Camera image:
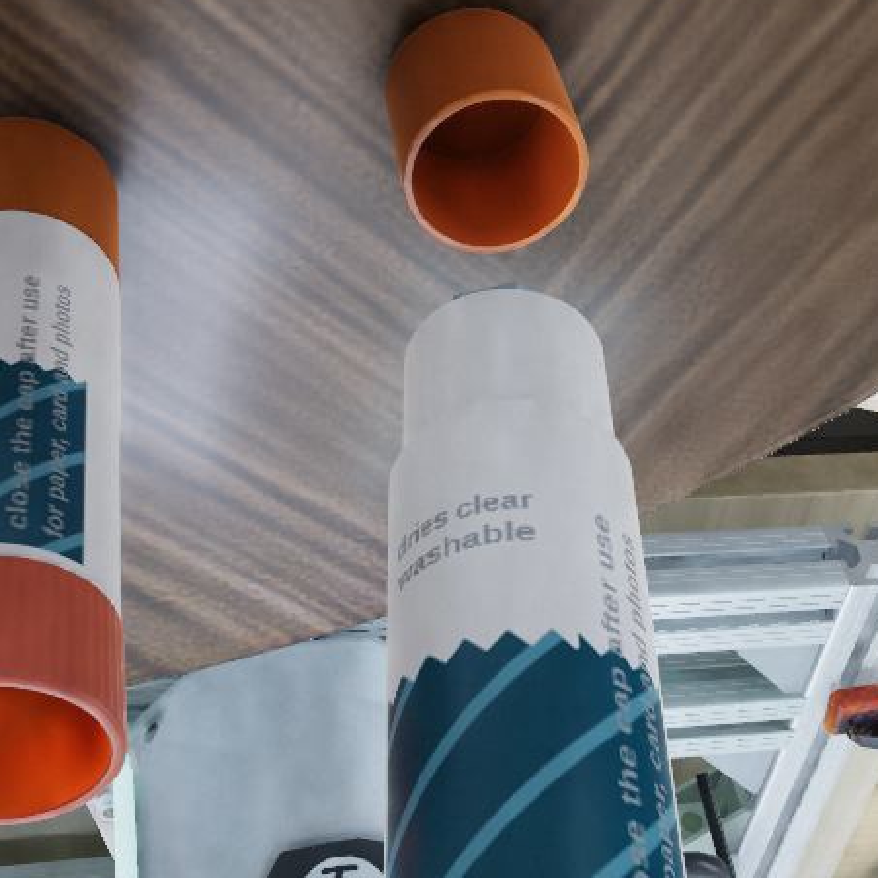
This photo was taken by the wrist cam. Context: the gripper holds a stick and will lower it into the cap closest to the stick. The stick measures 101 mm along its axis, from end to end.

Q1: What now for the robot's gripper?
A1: Tilt the stick's rear end 8° right, pivoting on its leading end. Move the stick 5 mm right and 6 mm away from the camera. Then guide it straight in.
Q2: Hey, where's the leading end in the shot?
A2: (502, 344)
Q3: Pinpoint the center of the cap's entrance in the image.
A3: (496, 175)
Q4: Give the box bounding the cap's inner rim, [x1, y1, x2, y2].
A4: [410, 98, 580, 246]
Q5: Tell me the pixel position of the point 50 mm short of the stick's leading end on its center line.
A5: (522, 690)
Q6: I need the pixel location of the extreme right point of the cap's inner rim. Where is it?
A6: (579, 151)
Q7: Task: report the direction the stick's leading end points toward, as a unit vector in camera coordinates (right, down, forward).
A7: [-0.05, -0.76, 0.64]
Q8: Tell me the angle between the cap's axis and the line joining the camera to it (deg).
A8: 35°
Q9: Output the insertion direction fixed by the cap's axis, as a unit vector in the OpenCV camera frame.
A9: [-0.18, -0.74, 0.64]
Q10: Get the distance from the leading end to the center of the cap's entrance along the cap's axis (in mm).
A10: 41 mm
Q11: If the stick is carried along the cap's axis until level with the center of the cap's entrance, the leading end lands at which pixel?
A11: (451, 151)
